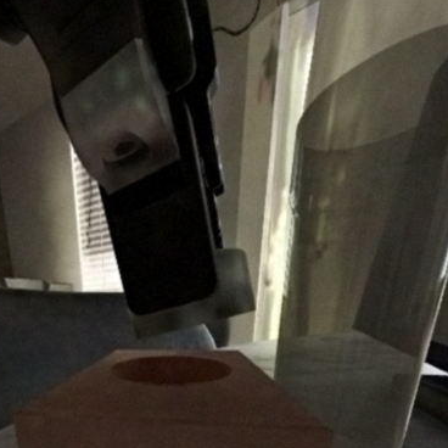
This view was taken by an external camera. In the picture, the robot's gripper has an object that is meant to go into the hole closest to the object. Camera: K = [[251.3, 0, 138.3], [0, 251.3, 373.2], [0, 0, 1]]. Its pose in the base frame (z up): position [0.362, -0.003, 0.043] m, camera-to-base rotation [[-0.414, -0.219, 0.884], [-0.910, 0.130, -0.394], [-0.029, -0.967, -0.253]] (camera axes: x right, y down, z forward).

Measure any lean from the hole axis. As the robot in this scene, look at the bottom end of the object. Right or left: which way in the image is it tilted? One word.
right
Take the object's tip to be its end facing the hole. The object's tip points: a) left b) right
b
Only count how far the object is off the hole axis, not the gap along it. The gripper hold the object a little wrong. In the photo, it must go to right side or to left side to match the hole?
Left side
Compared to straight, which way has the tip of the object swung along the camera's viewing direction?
Toward the camera
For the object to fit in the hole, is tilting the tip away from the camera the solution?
Yes
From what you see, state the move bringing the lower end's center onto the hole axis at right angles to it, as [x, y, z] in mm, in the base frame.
[0.6, 8.0, 0.0]
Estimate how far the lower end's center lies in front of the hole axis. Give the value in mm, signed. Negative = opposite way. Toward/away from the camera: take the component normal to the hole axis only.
-3.9
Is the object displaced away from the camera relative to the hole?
Yes
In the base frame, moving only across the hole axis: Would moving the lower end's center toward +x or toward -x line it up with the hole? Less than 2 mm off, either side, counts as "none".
none
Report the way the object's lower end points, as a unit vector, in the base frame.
[-0.19, -0.15, -0.97]
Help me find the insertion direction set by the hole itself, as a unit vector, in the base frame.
[0.00, 0.00, -1.00]
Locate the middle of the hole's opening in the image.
(169, 367)
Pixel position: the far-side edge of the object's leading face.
(191, 325)
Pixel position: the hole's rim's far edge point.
(171, 355)
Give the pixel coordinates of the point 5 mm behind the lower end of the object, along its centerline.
(189, 310)
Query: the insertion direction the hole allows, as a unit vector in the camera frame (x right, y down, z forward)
[0.03, 0.97, 0.25]
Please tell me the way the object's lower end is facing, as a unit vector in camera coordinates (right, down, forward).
[0.24, 0.96, 0.14]
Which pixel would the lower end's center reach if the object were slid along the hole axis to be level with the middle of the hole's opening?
(191, 364)
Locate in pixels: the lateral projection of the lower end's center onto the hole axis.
(169, 327)
